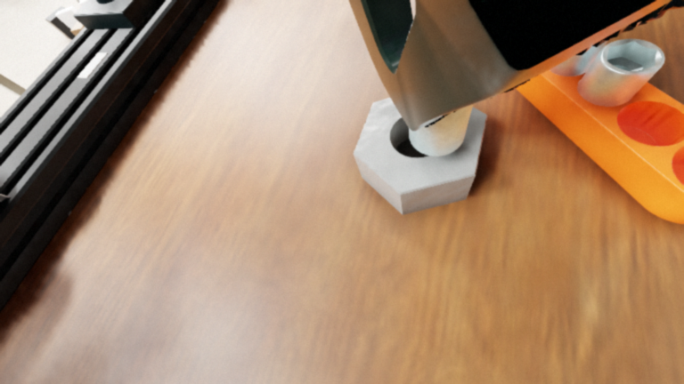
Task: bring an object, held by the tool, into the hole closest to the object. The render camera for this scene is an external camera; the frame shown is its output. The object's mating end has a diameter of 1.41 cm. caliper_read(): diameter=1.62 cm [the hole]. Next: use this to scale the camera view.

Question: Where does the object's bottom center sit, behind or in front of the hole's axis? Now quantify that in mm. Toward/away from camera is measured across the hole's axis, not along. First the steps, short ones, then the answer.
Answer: Bottom at (435, 134), hole at (418, 134)
Gap along the axis ≈ 4.7 mm
Pushed straight in, it lands at (434, 144)
Its miss has a component of 11.0 px toward the viewer
Scale that way ≈ 2.93 px/mm
Offset = 11.0 / 2.93 = 3.8 mm
Final answer: In front, 3.8 mm
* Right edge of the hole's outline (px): (448, 133)
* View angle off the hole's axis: 37°
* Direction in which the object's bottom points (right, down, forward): [0.22, 0.41, 0.89]
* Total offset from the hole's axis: 6.0 mm
